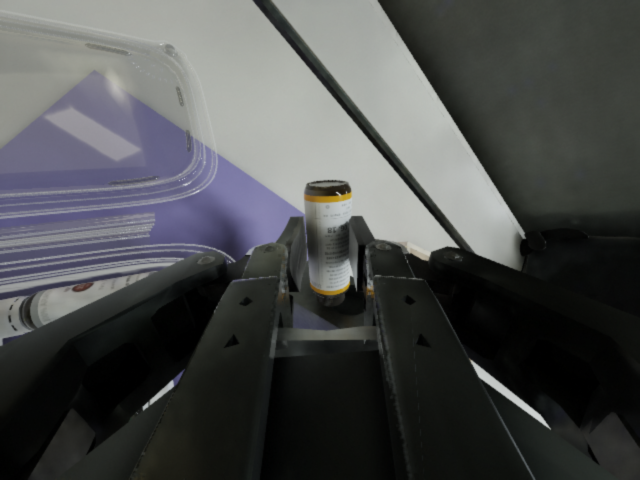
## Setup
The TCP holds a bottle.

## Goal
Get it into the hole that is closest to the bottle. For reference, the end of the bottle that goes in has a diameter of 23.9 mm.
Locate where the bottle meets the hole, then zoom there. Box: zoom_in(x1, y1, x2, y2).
zoom_in(200, 150, 430, 380)
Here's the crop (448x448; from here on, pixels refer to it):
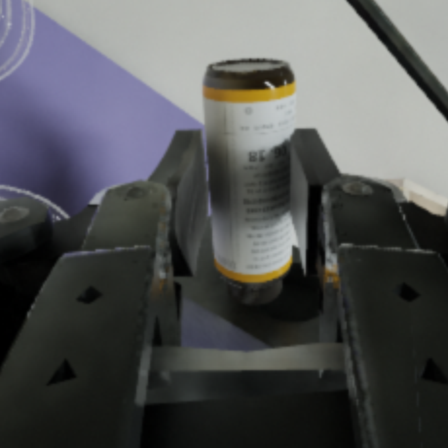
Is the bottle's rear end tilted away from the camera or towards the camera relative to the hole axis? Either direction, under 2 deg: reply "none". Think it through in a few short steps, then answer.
Leading end at x=253, y=285
50 mm back along its center line: x=249, y=139
If it were straight, that would be at x=249, y=145
The difference has a component of 7.4 px away from the camera
At about 1.58 px/mm, that's 7.4 / 1.58 = 4.7 mm
Its rear end leans asin(4.7 / 50) = 5° that way, so its leading end points towards the camera
Final answer: Away
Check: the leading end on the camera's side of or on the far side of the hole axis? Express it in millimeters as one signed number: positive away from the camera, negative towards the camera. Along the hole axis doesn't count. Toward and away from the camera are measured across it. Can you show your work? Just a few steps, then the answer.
Leading end at x=253, y=285, hole at x=290, y=289
Gap along the axis ≈ 3.0 mm
Pushed straight in, it lands at x=253, y=292
Its miss has a component of 3.5 px towards the camera
Scale that way ≈ 2.26 px/mm
Offset = 3.5 / 2.26 = 1.5 mm
Final answer: -1.5
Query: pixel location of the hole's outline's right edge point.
x=331, y=290
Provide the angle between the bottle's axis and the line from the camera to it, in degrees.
51
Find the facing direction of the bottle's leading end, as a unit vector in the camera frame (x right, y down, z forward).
[0.04, 0.91, 0.41]
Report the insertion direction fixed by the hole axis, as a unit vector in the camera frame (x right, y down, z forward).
[0.05, 0.87, 0.49]
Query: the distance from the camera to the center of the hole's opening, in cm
13.9 cm
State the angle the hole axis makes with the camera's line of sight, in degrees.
45
